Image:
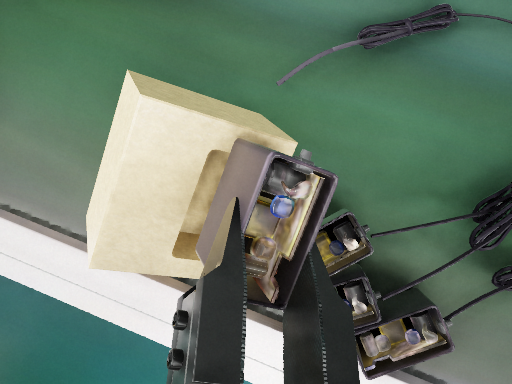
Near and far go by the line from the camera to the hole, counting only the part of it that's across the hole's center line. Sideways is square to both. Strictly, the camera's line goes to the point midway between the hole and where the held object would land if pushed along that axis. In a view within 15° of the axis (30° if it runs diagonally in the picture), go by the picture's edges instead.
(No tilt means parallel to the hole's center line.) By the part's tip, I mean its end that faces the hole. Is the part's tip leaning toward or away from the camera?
It's leaning away from the camera.

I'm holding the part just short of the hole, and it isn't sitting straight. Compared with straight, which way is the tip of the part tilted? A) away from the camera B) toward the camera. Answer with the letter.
A

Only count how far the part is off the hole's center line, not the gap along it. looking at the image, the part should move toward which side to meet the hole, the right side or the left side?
the left side

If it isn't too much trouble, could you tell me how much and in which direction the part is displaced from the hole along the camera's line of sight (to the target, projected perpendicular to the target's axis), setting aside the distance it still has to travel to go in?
3 mm toward the camera

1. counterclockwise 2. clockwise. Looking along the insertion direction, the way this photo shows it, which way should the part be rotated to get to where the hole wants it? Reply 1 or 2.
1
